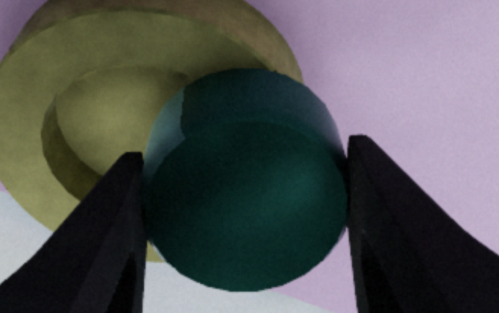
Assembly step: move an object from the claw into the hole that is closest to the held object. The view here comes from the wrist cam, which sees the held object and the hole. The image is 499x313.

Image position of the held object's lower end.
(244, 156)

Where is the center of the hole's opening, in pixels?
(144, 149)

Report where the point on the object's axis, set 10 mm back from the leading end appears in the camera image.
(246, 190)

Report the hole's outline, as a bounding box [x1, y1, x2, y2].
[40, 63, 246, 225]

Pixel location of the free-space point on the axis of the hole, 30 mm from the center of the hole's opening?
(105, 290)

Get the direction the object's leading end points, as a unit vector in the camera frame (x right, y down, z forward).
[-0.05, -0.31, 0.95]

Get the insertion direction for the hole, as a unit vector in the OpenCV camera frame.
[0.04, -0.46, 0.89]

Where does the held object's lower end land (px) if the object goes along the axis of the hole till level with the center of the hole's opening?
(245, 141)

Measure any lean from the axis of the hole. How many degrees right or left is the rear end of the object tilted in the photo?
3° right.

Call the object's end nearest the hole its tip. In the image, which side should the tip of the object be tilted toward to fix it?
Right

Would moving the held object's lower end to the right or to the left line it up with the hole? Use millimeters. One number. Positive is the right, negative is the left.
-17.8

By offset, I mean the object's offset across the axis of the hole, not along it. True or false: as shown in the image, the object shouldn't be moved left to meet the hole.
False

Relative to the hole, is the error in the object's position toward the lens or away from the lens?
Toward the lens

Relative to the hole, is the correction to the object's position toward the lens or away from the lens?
Away from the lens

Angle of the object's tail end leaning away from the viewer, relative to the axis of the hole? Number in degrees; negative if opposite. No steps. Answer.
-10

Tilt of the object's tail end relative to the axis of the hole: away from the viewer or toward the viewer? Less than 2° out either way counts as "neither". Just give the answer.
toward
